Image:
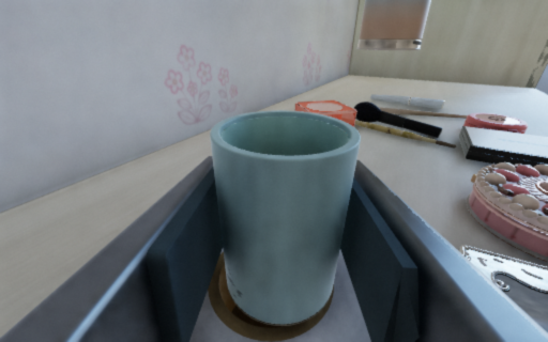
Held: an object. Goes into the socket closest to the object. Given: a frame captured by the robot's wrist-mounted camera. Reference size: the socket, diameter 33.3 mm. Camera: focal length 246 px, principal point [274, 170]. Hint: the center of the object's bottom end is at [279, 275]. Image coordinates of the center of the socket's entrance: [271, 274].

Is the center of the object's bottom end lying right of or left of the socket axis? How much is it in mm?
2.8 mm right
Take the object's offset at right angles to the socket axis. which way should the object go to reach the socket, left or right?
left
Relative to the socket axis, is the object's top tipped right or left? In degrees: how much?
0°
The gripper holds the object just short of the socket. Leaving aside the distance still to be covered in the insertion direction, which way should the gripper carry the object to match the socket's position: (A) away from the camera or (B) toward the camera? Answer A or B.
A
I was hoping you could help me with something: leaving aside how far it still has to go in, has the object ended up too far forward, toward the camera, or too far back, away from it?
forward
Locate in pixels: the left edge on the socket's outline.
[220, 274]
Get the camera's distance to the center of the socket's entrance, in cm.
8.7 cm
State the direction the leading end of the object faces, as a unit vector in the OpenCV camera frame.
[-0.01, 0.88, 0.47]
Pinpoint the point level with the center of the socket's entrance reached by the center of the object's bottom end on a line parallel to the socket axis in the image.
[279, 280]
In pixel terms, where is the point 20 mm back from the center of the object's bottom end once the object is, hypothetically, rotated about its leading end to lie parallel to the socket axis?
[281, 225]
